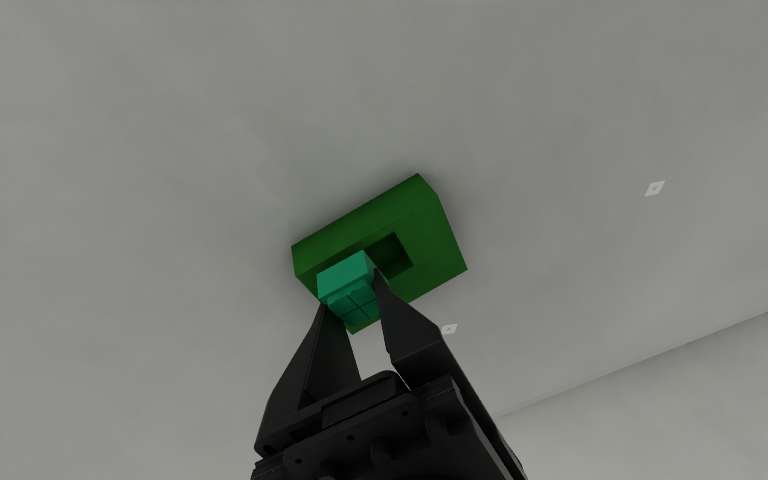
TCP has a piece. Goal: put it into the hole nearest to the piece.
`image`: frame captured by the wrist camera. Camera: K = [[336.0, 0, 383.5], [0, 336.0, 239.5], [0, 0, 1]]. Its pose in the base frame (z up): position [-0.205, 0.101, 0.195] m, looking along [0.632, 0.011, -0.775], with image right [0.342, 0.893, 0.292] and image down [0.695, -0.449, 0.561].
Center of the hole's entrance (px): (381, 262)
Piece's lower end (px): (353, 277)
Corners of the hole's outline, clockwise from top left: (345, 259), (394, 231), (413, 265), (369, 290)
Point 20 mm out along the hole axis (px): (390, 282)
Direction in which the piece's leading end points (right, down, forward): [-0.20, -0.61, 0.76]
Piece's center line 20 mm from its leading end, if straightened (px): (361, 300)
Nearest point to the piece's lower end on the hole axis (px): (386, 273)
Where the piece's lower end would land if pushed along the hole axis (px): (349, 266)

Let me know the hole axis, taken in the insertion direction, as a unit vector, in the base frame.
[0.00, 0.00, -1.00]

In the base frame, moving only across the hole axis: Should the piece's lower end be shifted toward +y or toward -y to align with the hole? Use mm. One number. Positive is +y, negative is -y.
19

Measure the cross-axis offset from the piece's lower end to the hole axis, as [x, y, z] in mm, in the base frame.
[9.6, 19.1, 0.0]

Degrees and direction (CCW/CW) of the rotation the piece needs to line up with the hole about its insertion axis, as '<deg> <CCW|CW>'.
3 CW

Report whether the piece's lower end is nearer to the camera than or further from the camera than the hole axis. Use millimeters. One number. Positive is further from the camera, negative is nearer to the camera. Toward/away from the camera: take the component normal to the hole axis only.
-8

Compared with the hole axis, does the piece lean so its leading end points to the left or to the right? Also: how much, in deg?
Right, 6°

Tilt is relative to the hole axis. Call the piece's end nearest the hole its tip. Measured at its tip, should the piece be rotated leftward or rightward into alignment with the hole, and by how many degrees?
Leftward, 6°

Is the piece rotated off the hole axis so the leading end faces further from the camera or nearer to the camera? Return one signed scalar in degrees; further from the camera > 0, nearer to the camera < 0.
-1

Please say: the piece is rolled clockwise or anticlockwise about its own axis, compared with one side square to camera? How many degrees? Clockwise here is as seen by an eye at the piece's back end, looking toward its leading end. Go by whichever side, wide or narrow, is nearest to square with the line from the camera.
Anticlockwise, 23°
